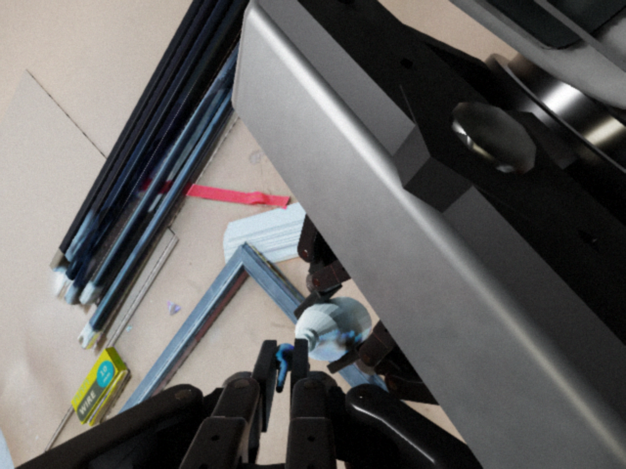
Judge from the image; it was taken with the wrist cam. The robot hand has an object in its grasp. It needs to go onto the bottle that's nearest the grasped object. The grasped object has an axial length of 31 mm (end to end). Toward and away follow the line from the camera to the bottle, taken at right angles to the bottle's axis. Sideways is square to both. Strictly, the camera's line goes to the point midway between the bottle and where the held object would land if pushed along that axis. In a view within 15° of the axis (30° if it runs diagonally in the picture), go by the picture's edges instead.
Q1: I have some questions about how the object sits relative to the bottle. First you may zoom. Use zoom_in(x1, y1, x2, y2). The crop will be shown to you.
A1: zoom_in(220, 310, 330, 420)
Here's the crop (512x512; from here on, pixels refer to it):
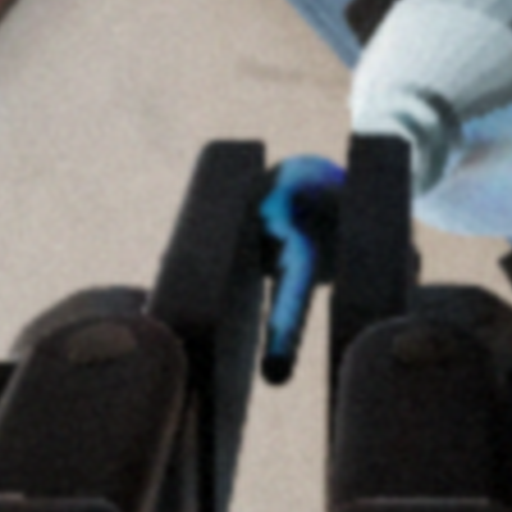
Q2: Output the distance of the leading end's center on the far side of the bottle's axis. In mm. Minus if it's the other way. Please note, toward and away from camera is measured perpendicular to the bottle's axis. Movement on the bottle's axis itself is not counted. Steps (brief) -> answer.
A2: Leading end at (306, 214), bottle at (382, 154)
Gap along the axis ≈ 17.8 mm
Pushed straight on, it lands at (380, 174)
Its miss has a component of 11.2 px farther from the camera
Scale that way ≈ 7.46 px/mm
Offset = 11.2 / 7.46 = 1.5 mm
Final answer: +1.5
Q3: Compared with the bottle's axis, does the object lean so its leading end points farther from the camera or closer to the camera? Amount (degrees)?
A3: 18° farther
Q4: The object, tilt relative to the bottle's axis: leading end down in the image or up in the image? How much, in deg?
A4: 18° up
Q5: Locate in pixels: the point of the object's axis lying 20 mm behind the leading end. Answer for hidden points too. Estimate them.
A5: (286, 302)
